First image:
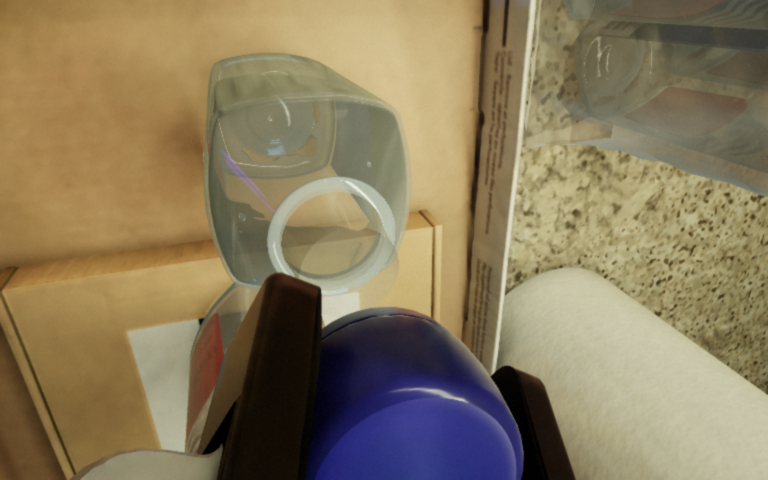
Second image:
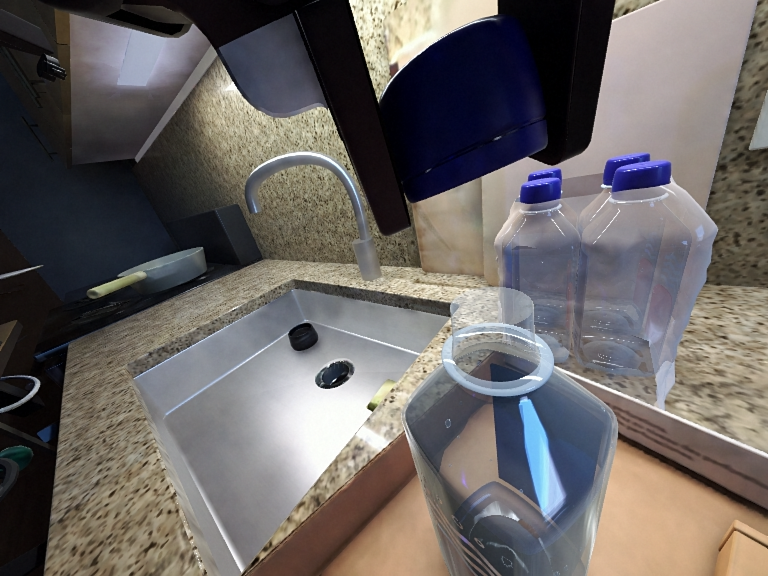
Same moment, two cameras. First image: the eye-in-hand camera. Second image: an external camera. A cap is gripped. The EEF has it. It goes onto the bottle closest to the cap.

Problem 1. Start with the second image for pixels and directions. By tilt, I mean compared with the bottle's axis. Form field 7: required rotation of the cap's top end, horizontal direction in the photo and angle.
Right, 11°

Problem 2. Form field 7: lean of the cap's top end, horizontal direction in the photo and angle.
Left, 11°

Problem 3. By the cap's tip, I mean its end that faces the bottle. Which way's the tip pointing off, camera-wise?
Toward the camera.

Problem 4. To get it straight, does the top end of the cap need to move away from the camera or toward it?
Toward

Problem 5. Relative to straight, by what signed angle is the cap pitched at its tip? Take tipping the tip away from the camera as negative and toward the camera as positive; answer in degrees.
+4°

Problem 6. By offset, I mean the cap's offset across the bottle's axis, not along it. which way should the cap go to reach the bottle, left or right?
right

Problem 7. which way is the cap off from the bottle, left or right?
left

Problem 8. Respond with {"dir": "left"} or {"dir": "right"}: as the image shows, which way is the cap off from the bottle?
{"dir": "left"}

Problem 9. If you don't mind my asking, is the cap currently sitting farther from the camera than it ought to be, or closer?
closer

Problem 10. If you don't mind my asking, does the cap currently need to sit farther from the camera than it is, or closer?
farther

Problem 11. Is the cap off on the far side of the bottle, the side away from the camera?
No
